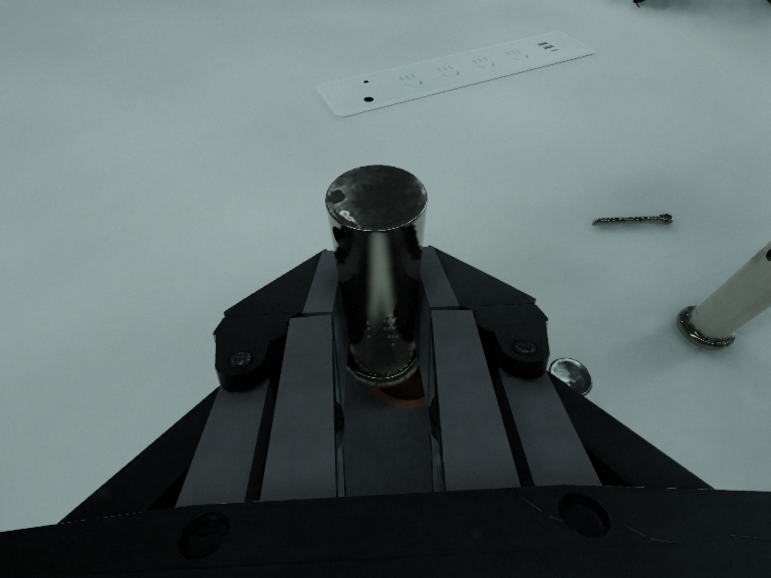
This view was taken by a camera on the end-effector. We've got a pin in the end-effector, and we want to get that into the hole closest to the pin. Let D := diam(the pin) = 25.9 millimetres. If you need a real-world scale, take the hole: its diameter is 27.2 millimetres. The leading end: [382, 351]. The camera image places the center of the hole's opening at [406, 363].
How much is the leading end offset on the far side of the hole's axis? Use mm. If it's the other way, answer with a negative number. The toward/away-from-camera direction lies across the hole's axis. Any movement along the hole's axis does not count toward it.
-3.3
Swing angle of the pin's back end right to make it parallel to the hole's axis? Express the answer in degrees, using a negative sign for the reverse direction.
0
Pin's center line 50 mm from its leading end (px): [378, 246]
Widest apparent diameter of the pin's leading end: 79 px
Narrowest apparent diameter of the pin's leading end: 71 px
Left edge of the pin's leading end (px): [342, 350]
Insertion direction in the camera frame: [0.01, 0.60, 0.80]
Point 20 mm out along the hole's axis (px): [409, 335]
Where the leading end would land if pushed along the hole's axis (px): [382, 371]
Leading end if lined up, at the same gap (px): [408, 343]
